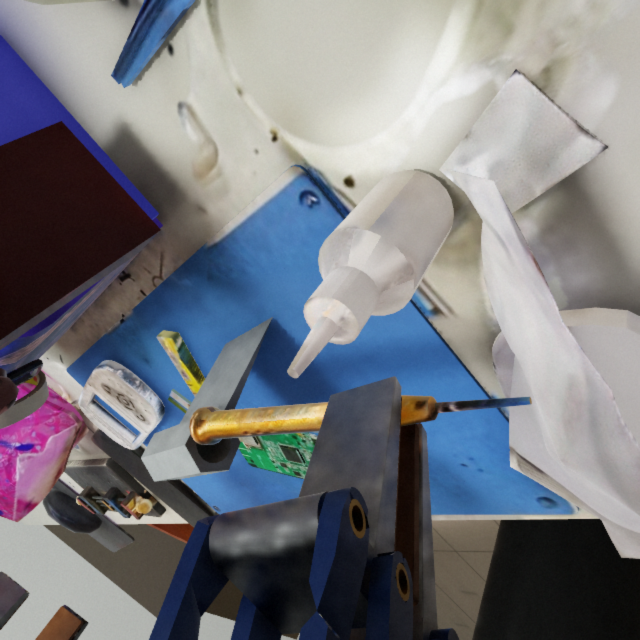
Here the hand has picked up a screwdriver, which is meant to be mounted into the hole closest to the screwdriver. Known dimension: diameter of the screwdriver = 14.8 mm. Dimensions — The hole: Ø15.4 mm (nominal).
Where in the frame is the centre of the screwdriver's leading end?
x=202, y=426
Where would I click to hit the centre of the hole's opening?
x=213, y=443
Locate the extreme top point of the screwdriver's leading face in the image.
x=199, y=407
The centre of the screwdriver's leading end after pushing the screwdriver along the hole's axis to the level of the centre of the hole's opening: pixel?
x=197, y=427
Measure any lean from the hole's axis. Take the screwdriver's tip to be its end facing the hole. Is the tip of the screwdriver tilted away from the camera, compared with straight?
No
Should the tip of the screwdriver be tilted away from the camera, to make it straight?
Yes
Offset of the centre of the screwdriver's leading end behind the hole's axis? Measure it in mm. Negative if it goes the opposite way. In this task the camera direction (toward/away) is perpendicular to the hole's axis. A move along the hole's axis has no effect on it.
-5.1
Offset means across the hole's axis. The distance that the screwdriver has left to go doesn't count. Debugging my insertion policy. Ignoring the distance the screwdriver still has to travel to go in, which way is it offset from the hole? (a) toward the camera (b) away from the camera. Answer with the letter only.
a
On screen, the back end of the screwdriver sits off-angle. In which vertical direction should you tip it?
Up
